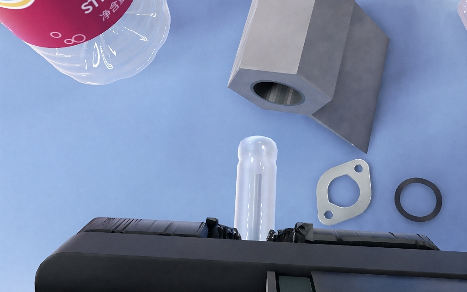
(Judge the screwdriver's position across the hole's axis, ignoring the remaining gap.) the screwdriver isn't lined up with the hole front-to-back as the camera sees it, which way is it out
forward, toward the camera

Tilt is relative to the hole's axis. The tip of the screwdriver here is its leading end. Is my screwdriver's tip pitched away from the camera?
No.

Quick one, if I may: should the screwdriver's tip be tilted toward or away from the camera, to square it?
Away

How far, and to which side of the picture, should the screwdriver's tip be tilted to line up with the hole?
12.1° to the right

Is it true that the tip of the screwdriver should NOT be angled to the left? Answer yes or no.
yes

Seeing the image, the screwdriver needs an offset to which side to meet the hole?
The right

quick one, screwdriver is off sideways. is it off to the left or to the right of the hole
to the left
